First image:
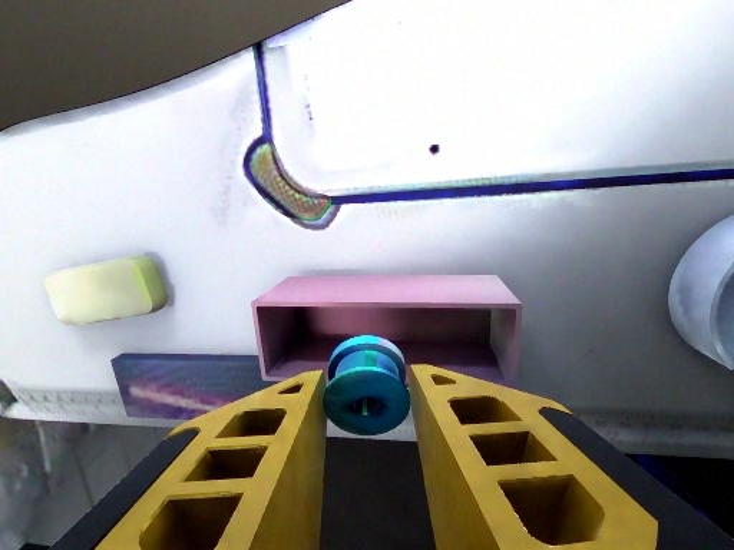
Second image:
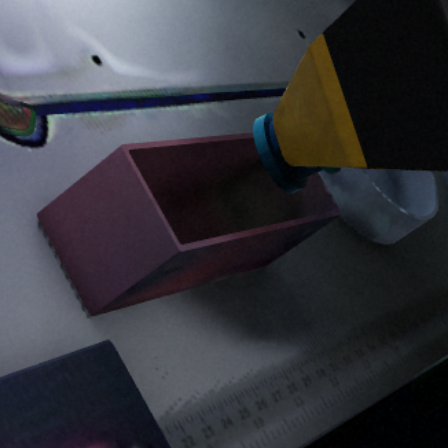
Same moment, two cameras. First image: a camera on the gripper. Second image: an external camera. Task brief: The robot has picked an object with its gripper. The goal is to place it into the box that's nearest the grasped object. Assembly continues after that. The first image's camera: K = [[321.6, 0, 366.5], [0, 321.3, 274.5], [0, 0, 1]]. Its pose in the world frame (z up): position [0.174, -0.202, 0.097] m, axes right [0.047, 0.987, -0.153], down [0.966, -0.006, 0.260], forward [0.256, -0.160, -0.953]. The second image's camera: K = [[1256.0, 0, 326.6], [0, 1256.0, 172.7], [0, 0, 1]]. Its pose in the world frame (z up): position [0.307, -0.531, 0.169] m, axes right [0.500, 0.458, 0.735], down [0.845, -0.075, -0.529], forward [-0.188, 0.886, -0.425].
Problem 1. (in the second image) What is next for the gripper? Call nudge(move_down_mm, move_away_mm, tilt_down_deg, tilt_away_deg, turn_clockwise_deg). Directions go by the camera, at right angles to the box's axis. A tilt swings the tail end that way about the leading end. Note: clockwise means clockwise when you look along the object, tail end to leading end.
nudge(0.7, 1.9, -11, -5, 0)
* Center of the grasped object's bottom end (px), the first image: (367, 367)
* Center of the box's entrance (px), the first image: (379, 345)
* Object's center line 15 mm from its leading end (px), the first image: (366, 404)
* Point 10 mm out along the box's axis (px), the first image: (375, 360)
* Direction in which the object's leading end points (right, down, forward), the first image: [0.01, -0.40, 0.91]
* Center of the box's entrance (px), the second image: (243, 183)
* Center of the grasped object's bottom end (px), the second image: (275, 155)
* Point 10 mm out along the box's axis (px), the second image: (267, 164)
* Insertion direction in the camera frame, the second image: [-0.73, 0.53, 0.42]
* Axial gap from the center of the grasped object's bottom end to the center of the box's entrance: 15 mm
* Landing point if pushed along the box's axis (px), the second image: (238, 182)
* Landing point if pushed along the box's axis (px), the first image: (373, 345)

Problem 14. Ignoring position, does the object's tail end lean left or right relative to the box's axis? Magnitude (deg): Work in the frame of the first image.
Right, 10°
